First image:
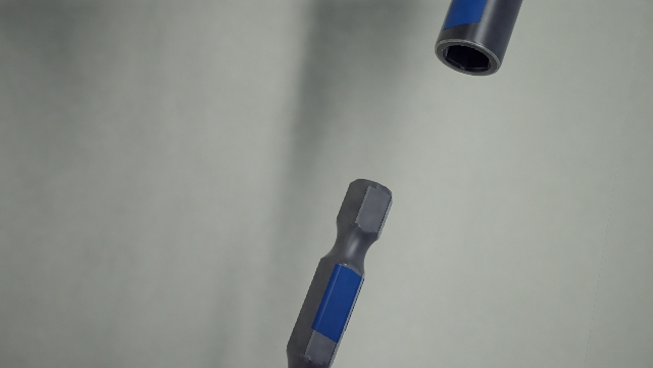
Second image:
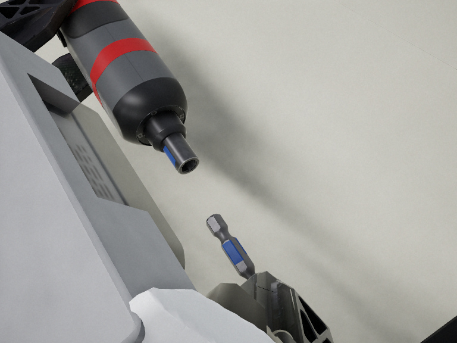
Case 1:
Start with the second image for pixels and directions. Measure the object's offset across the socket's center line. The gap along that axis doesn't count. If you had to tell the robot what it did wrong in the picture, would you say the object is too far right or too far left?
I'd say it's too far left.
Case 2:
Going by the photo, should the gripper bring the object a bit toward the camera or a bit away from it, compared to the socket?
A bit toward the camera, 5.1 mm.
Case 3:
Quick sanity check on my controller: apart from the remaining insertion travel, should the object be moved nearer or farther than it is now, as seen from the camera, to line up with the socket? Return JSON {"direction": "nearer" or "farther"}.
{"direction": "nearer"}
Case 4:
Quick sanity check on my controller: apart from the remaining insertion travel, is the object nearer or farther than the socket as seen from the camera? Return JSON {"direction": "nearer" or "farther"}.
{"direction": "farther"}
